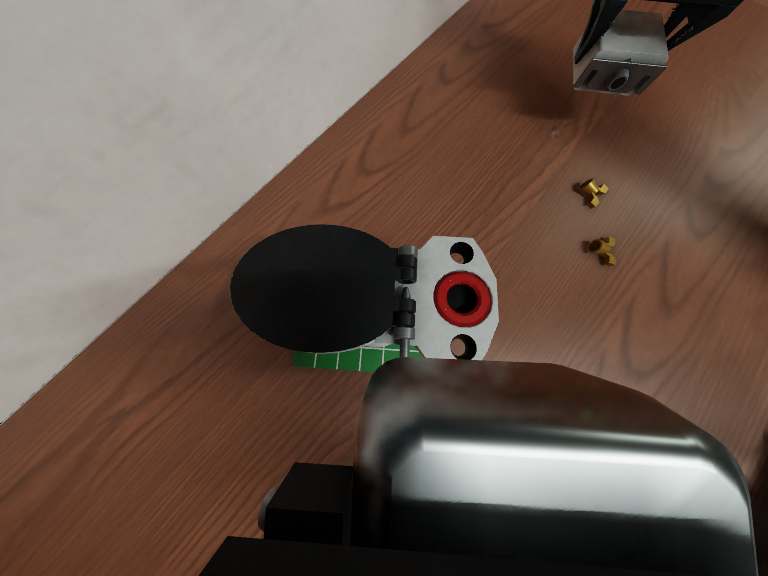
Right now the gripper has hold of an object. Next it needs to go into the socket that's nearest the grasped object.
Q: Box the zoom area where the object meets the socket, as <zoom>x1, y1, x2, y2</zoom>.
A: <zoom>360, 240, 460, 340</zoom>
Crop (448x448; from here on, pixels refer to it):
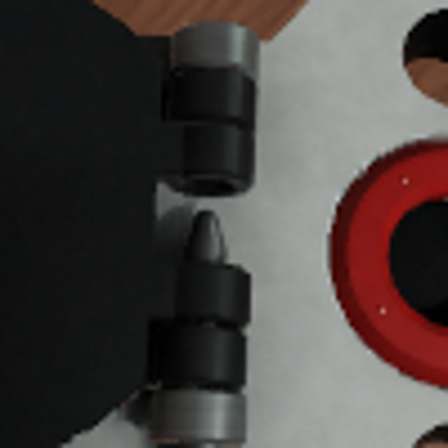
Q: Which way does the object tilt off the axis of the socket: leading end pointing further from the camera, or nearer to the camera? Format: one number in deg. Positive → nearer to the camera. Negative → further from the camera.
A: -1
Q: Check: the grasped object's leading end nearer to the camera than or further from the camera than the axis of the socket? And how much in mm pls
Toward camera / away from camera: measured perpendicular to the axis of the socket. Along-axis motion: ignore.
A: Can't tell exactly from this view: probably between 6.0 mm nearer and 4.0 mm further. A closer look or another angle would help.
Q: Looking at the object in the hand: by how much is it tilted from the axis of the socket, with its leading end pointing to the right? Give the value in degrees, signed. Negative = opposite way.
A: -1
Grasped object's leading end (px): x=206, y=209
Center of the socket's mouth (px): x=208, y=187
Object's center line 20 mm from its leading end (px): x=203, y=348
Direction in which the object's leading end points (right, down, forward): [0.05, -0.97, 0.24]
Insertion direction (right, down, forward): [0.07, -0.97, 0.23]
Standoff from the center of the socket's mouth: 2.9 mm
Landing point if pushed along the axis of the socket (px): x=207, y=189
